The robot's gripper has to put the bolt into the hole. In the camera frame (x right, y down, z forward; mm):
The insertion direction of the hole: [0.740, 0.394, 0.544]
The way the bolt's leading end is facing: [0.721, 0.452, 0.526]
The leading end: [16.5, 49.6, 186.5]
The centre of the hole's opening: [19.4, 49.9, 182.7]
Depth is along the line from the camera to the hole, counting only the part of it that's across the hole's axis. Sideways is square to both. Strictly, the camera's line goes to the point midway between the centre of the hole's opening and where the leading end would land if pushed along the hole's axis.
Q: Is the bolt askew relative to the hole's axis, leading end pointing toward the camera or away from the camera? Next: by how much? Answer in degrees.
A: 0°
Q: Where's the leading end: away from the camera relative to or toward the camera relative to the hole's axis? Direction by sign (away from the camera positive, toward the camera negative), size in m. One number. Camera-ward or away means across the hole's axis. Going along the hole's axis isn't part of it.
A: 0.005
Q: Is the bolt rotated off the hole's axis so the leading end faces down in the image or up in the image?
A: Down
